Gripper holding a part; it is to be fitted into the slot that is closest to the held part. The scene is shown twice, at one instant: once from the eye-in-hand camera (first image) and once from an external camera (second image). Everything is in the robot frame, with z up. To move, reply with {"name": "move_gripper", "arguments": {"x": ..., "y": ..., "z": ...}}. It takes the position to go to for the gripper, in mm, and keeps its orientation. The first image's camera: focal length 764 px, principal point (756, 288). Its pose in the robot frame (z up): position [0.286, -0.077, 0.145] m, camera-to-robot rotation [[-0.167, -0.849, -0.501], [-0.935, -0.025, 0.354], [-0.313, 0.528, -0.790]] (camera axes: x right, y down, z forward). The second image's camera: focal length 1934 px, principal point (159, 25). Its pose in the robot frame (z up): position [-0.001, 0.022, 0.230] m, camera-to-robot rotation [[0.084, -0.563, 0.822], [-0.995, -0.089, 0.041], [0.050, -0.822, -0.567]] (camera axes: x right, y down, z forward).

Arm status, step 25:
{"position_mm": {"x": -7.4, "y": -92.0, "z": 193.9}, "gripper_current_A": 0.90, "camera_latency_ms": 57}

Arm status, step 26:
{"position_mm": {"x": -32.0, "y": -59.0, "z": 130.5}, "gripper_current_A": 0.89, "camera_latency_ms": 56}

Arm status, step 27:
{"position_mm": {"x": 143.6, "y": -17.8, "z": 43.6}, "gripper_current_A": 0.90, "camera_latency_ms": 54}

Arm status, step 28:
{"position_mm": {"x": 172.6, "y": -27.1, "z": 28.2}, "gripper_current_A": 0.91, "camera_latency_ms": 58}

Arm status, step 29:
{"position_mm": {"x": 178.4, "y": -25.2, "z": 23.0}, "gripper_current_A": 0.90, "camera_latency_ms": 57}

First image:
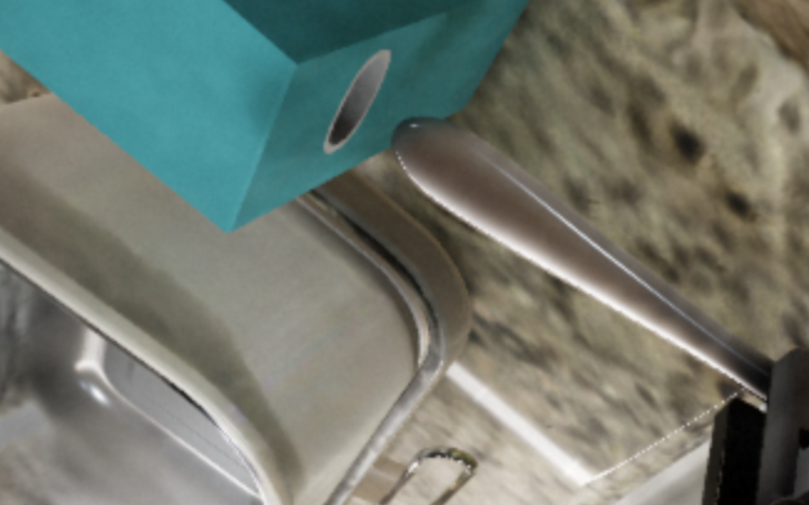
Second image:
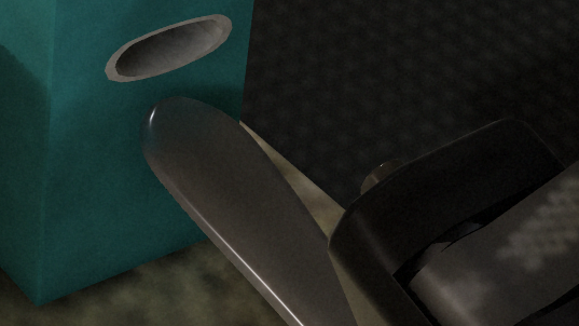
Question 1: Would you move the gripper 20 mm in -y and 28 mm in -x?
{"name": "move_gripper", "arguments": {"x": 150.4, "y": -45.2, "z": 23.0}}

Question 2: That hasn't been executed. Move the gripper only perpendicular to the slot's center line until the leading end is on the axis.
{"name": "move_gripper", "arguments": {"x": 181.4, "y": -28.8, "z": 29.2}}
